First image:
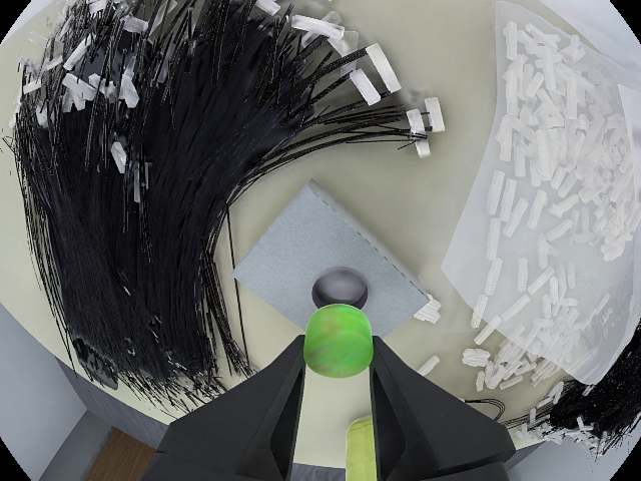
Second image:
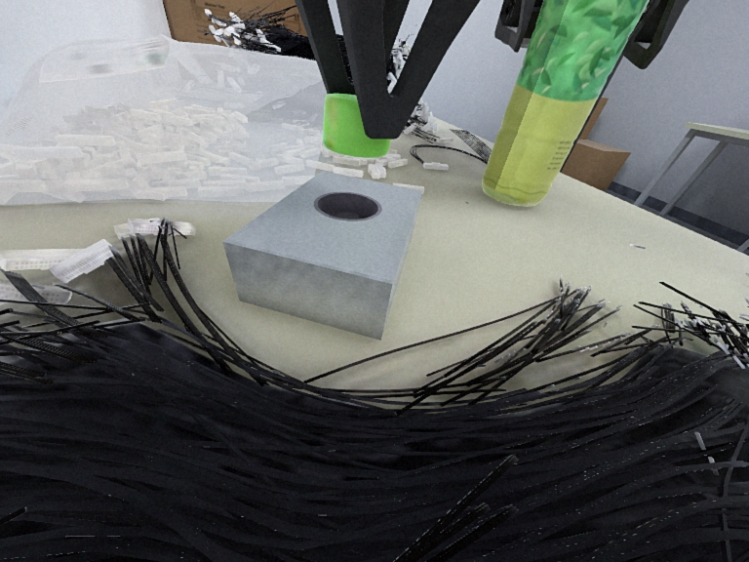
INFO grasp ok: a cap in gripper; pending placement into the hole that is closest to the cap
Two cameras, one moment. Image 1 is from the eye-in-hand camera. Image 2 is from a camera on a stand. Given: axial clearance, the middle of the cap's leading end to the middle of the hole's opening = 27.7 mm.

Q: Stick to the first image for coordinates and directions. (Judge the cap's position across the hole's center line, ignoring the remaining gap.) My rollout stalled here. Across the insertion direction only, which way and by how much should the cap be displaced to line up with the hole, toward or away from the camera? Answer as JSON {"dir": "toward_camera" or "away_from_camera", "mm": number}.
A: {"dir": "toward_camera", "mm": 2.0}

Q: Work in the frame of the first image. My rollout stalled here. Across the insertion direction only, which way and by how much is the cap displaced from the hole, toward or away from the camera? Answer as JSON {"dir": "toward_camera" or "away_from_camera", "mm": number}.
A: {"dir": "away_from_camera", "mm": 2.0}
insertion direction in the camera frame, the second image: [-0.11, 0.77, 0.63]

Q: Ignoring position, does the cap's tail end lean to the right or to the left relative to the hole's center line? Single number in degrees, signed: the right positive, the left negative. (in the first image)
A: 0
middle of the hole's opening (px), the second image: [348, 205]
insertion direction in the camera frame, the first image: [0.06, -0.34, 0.94]
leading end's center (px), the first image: [338, 329]
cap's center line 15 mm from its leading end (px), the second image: [359, 109]
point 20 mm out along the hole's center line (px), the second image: [350, 165]
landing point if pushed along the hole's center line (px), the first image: [338, 297]
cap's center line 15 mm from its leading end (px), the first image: [338, 351]
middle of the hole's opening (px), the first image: [339, 294]
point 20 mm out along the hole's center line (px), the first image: [340, 316]

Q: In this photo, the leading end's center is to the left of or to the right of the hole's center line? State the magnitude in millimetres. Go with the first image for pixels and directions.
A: left, 0.7 mm
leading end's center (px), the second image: [356, 148]
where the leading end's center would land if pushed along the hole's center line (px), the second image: [352, 205]
